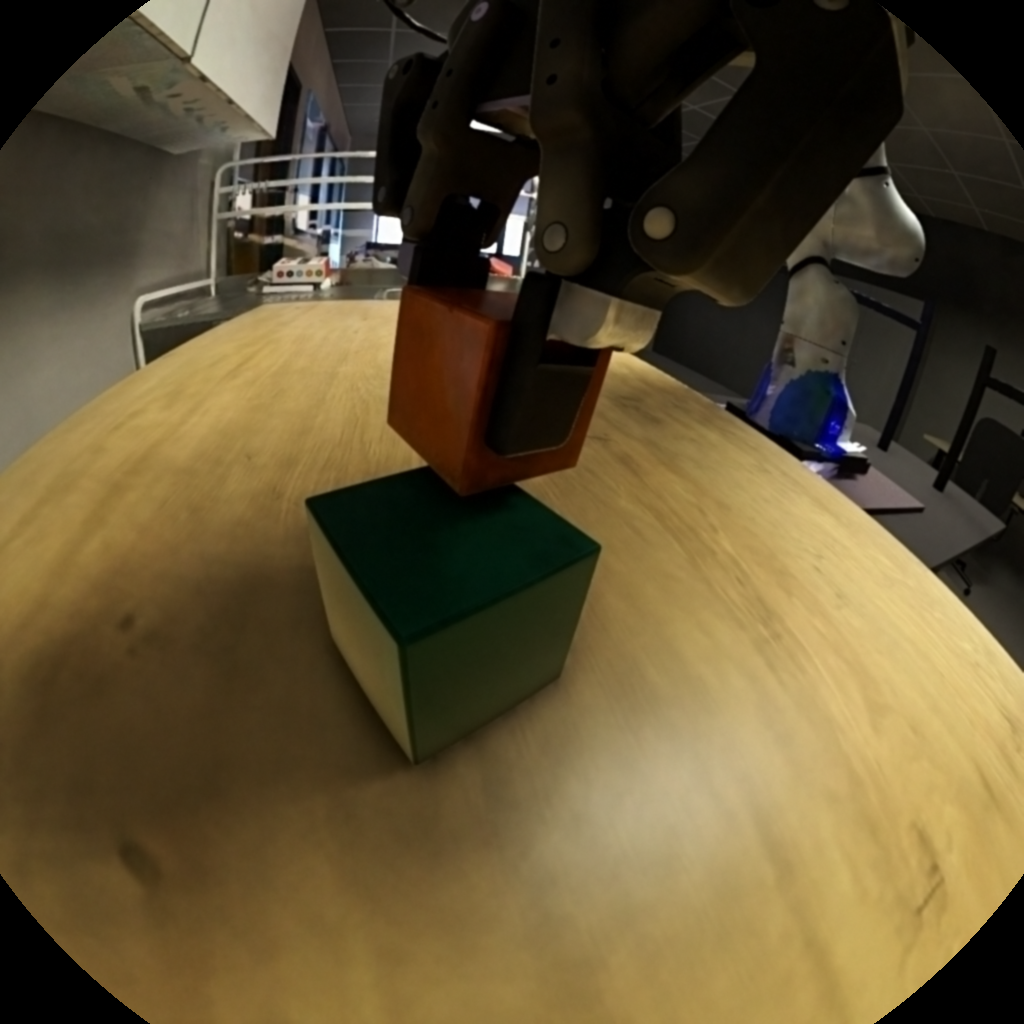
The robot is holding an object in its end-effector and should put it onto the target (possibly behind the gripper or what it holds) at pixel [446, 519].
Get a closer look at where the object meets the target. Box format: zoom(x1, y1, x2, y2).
zoom(210, 220, 710, 720)
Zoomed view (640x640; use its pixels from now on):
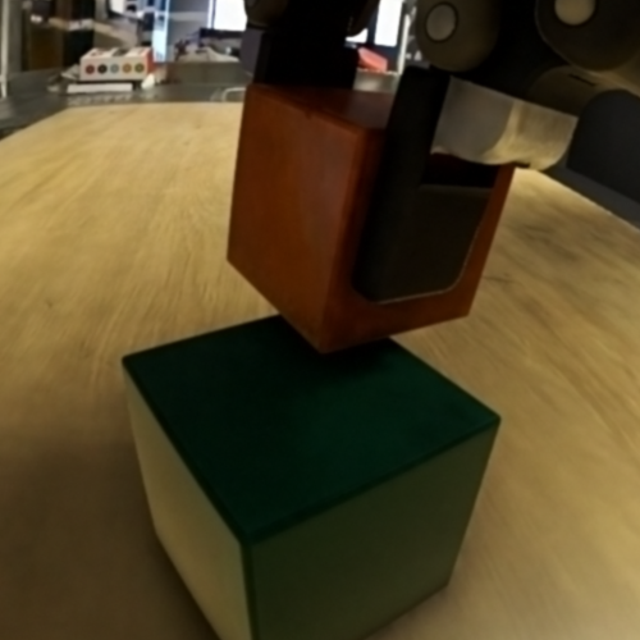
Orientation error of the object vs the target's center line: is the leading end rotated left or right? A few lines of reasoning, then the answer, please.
Leading end at (345,288)
30 mm back along its center line: (373,153)
If it were straight, that would be at (360,150)
The difference has a component of 12.9 px right
At about 5.19 px/mm, that's 12.9 / 5.19 = 2.5 mm
Its top leans asin(2.5 / 30) = 5° that way, so its leading end points left
Final answer: left
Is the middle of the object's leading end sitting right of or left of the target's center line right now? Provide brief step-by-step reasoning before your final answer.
Leading end at (345,288), target at (302,383)
Gap along the axis ≈ 4.7 mm
Pushed straight on, it lands at (343,307)
Its miss has a component of 34.5 px right
Scale that way ≈ 5.15 px/mm
Offset = 34.5 / 5.15 = 6.7 mm
Final answer: right
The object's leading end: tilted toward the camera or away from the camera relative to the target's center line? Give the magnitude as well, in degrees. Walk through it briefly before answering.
Leading end at (345,288)
30 mm back along its center line: (373,153)
If it were straight, that would be at (360,150)
The difference has a component of 1.3 px toward the camera
At about 0.92 px/mm, that's 1.3 / 0.92 = 1.4 mm
Its top leans asin(1.4 / 30) = 3° that way, so its leading end points away from the camera
Final answer: away, 3°
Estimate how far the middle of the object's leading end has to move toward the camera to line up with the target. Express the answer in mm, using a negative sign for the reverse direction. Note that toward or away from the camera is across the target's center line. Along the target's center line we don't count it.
30.2
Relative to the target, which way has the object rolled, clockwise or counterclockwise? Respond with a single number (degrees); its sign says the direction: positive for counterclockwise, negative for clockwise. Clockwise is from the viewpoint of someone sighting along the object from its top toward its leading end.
0
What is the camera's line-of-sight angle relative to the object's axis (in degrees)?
63°
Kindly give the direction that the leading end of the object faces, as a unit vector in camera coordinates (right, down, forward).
[-0.21, 0.80, 0.57]
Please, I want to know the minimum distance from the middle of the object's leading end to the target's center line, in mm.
30.9 mm
